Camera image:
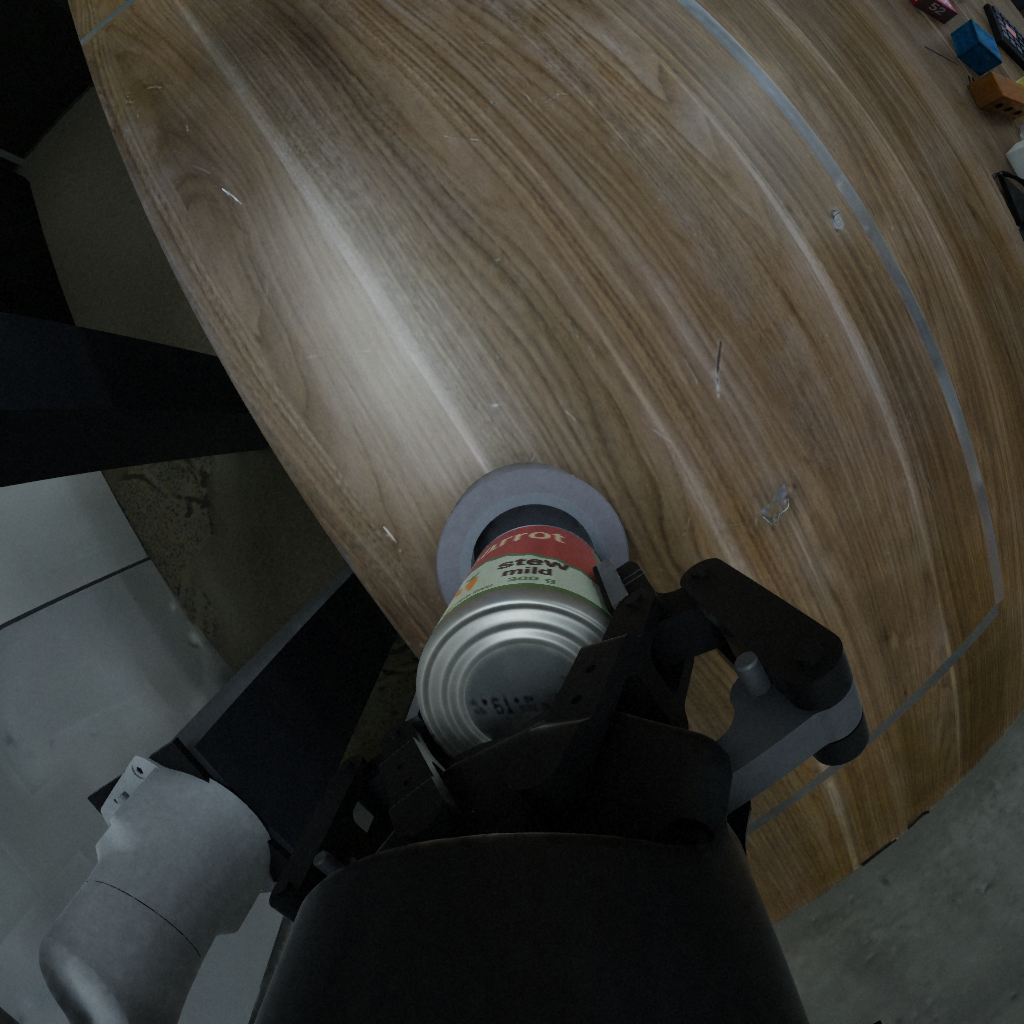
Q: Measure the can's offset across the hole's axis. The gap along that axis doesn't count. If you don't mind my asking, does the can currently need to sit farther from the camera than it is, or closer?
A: closer
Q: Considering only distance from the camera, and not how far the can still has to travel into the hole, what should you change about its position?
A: Move it closer to the camera
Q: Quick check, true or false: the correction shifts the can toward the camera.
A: True
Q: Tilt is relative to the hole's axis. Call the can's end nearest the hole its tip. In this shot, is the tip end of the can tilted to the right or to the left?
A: It's tilted to the right.
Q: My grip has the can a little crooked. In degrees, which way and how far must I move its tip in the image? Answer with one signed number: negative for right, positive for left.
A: 6.3°
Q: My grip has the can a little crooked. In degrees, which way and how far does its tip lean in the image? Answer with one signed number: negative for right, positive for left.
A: -6.3°
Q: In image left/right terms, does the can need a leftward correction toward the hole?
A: No
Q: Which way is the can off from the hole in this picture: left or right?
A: left
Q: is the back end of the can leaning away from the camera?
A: no
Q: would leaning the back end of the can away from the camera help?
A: yes
